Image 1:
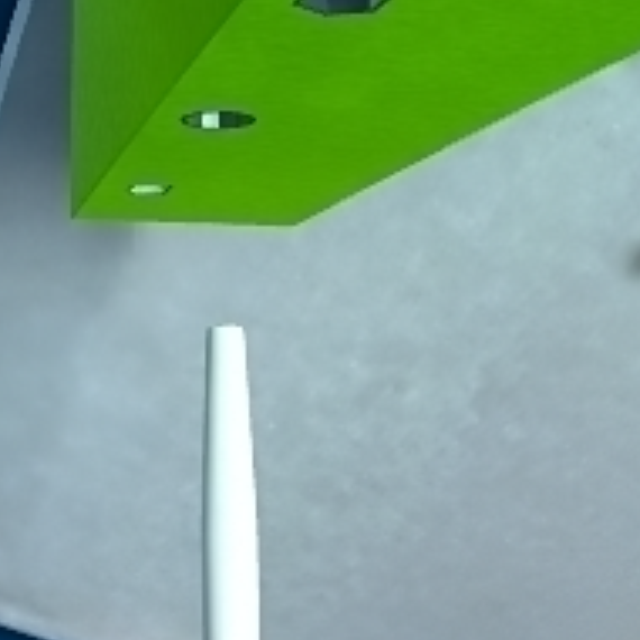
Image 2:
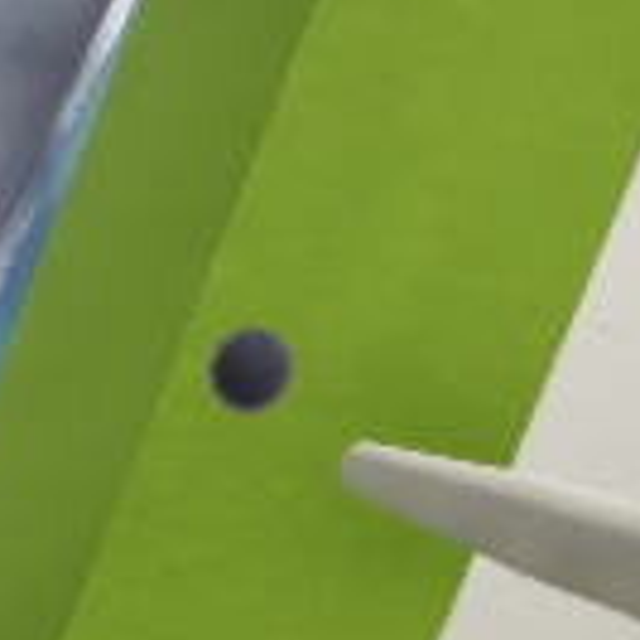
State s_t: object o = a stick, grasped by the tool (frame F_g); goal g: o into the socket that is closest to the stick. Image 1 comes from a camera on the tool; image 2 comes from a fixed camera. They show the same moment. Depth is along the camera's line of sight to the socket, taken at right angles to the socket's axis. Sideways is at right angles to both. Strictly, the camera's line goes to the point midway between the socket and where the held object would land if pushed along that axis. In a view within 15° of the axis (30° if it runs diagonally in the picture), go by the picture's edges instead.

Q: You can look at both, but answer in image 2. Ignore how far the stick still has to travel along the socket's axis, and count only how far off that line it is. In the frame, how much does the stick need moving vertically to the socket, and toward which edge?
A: 3.0 mm, toward the top edge
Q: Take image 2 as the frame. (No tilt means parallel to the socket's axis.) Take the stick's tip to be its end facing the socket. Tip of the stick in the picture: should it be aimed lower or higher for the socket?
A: higher
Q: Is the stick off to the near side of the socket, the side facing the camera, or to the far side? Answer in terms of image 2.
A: far
